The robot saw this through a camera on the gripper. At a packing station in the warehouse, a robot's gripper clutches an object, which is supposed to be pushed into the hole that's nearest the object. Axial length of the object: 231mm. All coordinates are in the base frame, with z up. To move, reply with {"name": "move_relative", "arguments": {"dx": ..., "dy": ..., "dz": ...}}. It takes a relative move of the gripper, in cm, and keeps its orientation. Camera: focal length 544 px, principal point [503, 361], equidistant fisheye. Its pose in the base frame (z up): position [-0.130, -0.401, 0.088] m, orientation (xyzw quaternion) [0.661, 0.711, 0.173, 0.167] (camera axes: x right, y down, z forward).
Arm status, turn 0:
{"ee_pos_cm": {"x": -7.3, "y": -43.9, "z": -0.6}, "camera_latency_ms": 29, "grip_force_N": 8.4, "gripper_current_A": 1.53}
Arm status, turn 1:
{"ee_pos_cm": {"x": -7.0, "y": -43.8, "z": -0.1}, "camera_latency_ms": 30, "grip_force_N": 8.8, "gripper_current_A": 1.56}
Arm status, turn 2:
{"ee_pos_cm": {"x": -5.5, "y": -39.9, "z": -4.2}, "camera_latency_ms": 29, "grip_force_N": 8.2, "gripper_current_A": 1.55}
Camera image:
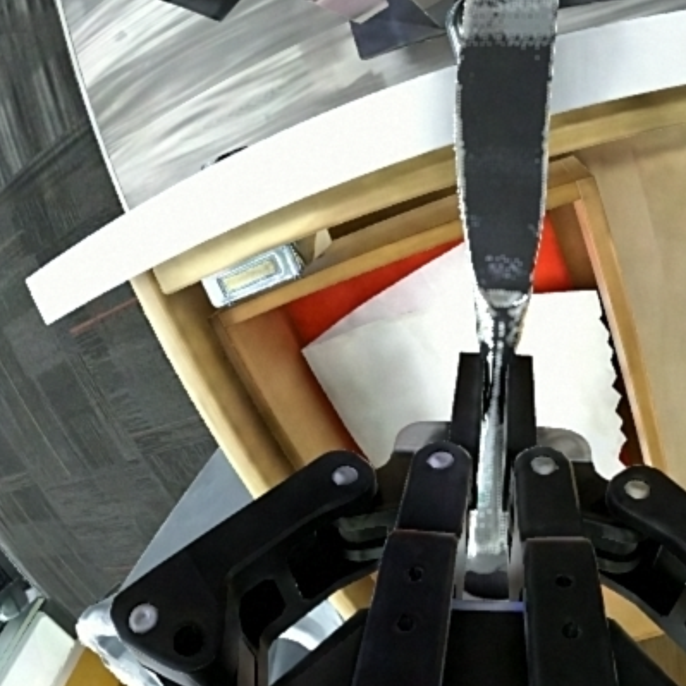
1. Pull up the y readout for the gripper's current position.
-39.9

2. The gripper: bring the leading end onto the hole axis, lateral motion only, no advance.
{"name": "move_relative", "arguments": {"dx": 0.0, "dy": 0.4, "dz": -0.3}}

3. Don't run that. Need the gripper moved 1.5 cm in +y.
{"name": "move_relative", "arguments": {"dx": 0.0, "dy": 1.5, "dz": 0.0}}
